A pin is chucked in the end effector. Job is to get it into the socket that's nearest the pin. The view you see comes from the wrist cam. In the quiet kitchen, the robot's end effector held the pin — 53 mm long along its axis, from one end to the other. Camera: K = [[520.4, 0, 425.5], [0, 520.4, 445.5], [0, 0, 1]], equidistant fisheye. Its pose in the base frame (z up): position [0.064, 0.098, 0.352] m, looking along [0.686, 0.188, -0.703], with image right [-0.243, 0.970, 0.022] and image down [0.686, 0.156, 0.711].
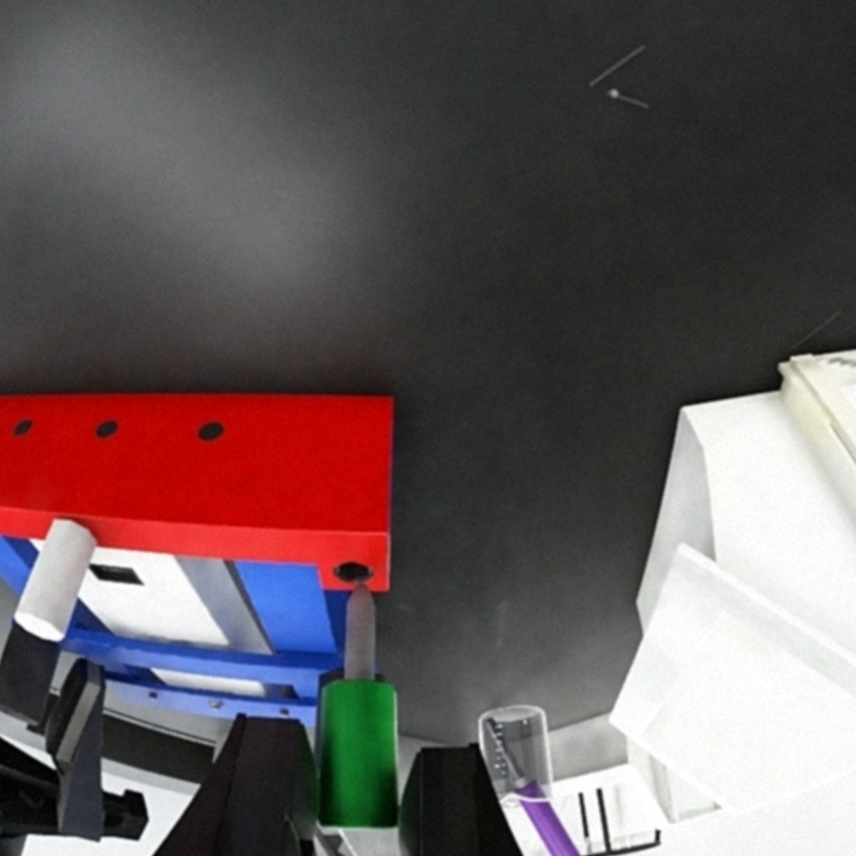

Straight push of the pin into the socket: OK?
Not yet. Shift the pin 0.2 cm to the left. Then guide it straight in.
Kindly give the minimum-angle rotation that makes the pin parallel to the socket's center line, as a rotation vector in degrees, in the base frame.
[2, -1, 0]
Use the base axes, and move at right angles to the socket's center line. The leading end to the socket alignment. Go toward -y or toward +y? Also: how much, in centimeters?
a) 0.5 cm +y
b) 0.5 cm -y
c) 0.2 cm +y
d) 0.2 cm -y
d
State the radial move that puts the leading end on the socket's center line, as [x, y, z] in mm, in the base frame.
[0.4, -2.0, 0.0]
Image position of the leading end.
(361, 585)
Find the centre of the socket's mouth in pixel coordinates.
(353, 573)
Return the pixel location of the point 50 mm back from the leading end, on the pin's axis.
(359, 814)
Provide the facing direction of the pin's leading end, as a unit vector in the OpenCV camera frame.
[-0.04, -0.72, 0.69]
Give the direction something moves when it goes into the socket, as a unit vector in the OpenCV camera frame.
[-0.02, -0.71, 0.70]
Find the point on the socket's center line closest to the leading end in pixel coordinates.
(352, 585)
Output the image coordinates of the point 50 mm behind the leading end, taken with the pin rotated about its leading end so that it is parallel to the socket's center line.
(352, 813)
